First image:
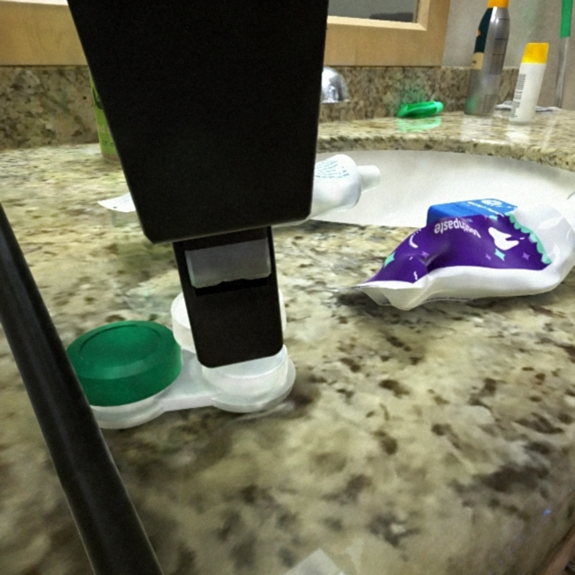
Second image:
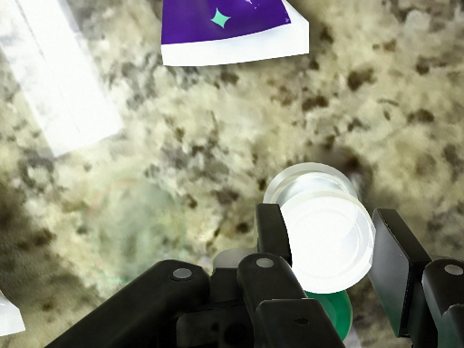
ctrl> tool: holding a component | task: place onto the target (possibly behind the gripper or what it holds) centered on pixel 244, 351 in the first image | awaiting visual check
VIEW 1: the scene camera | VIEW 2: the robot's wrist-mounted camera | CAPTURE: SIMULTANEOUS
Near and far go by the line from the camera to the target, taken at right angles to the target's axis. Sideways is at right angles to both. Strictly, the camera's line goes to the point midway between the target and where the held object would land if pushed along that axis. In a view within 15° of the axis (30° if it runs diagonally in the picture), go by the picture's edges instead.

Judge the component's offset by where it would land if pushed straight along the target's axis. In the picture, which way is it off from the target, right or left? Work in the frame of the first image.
left

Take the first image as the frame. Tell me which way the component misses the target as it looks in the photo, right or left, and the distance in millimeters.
Left, 3.7 millimeters

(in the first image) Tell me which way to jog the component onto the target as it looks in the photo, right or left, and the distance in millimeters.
Right, 3.7 millimeters

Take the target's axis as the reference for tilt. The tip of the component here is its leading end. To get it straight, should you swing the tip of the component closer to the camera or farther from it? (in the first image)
closer

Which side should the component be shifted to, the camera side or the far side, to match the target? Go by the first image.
The far side, 2.2 mm.

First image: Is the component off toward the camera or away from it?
toward

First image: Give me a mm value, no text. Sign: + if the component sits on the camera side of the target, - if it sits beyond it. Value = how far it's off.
2.2

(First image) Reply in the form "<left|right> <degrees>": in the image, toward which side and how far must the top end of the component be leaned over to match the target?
right 4

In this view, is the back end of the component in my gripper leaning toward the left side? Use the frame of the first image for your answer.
Yes

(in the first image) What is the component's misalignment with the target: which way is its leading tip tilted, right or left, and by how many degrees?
Right, 4 degrees
